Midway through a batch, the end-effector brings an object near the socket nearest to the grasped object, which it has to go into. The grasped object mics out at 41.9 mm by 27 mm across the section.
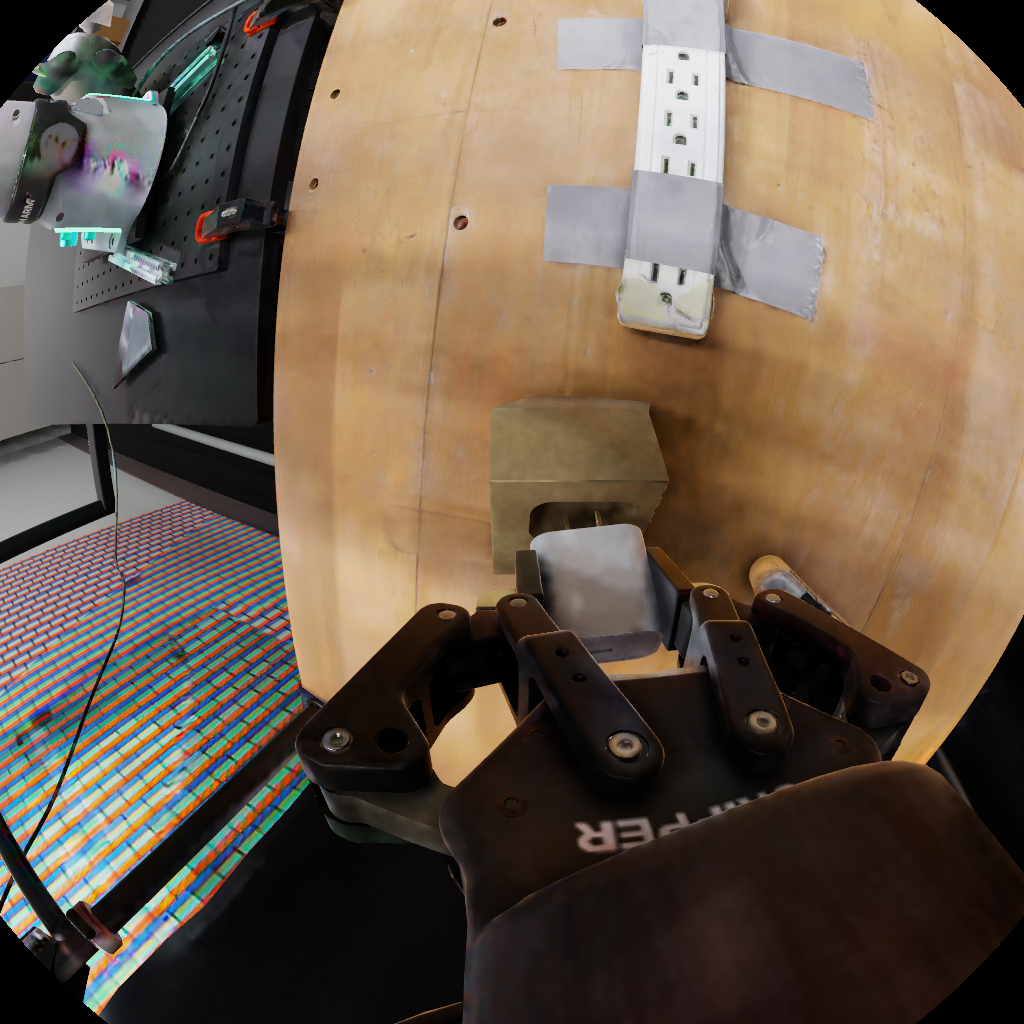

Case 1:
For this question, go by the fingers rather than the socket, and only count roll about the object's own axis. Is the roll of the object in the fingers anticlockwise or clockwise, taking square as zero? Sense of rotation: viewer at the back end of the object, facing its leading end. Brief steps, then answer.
Across its leading end, its midline runs from (563, 516) to (599, 512)
Square in the fingers, that would run from (564, 514) to (598, 514)
So it's rolled about 9° anticlockwise
So: anticlockwise
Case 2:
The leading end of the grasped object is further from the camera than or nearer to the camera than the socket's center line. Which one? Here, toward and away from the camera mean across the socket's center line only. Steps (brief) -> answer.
Leading end at (581, 514), socket at (581, 522)
Gap along the axis ≈ 0.4 mm
Pushed straight in, it lands at (581, 513)
Its miss has a component of 8.5 px nearer to the camera
Scale that way ≈ 1.36 px/mm
Offset = 8.5 / 1.36 = 6.2 mm
So: nearer
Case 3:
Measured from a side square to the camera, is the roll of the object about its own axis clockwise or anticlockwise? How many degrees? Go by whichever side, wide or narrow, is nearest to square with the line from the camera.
4° clockwise
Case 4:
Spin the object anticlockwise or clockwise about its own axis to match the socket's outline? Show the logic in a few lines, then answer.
Across its leading end, its midline runs from (563, 516) to (599, 512)
Matched to the socket, that would run from (564, 514) to (598, 514)
So it's rolled about 9° anticlockwise
So: clockwise
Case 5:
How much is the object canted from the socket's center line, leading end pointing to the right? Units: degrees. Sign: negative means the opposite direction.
-1
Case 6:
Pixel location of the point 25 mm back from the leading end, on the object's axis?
(589, 568)
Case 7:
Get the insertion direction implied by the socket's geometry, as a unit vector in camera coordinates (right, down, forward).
[-0.02, -0.82, 0.57]
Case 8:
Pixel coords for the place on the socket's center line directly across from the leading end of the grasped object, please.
(582, 523)
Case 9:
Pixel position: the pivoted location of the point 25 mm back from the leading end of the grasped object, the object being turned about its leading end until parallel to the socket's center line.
(588, 570)
